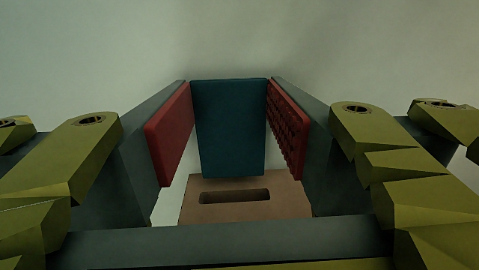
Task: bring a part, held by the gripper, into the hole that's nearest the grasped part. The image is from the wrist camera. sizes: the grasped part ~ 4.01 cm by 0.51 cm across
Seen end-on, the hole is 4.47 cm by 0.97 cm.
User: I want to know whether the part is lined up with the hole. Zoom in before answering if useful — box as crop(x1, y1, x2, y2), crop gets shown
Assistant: crop(150, 20, 370, 240)
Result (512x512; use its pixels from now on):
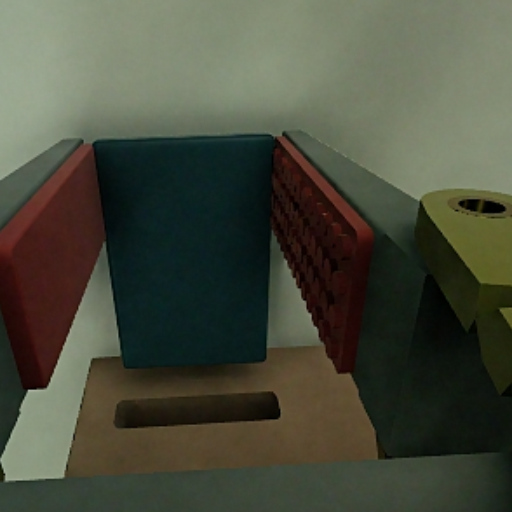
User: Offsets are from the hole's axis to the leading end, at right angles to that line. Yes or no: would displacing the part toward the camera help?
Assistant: Yes
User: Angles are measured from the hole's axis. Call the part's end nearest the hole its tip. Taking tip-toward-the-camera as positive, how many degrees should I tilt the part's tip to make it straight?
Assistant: -5.4 degrees
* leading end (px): (195, 362)
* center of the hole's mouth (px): (197, 409)
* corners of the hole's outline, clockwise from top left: (117, 400), (275, 391), (282, 419), (112, 429)
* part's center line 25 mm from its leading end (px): (191, 284)
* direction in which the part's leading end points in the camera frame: [0.03, 0.89, 0.45]
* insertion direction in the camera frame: [0.03, 0.84, 0.54]
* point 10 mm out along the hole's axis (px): (195, 383)
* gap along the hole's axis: 8 mm
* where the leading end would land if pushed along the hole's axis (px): (196, 381)
